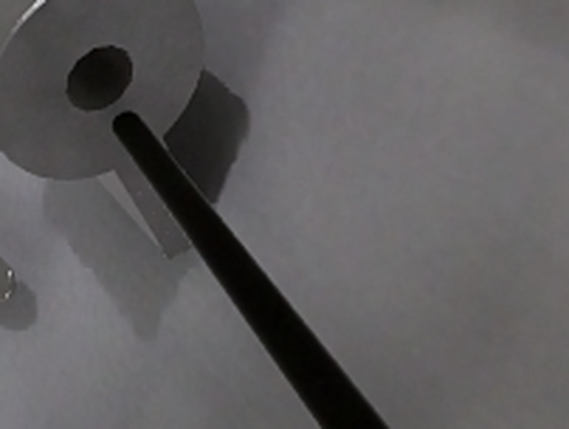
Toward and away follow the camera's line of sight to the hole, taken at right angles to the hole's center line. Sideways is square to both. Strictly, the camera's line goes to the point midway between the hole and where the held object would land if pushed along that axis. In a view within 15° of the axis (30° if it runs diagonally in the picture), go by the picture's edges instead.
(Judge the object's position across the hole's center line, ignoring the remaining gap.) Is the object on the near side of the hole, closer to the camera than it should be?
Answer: No
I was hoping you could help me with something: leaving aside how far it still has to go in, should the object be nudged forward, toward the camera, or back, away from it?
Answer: forward
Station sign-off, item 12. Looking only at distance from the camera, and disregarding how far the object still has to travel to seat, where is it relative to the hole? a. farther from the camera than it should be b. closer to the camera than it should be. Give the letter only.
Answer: a
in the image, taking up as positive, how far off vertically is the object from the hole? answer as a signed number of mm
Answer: -1.9 mm
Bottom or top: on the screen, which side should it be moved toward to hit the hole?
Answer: top
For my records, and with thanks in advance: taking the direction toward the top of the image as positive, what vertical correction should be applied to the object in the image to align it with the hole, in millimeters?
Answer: +1.9 mm
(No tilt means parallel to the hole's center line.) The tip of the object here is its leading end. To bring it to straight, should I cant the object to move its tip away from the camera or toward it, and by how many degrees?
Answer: Tip toward the camera, 7°
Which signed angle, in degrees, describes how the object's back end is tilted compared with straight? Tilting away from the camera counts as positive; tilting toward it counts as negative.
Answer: -7°
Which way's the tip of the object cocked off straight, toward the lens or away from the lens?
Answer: Away
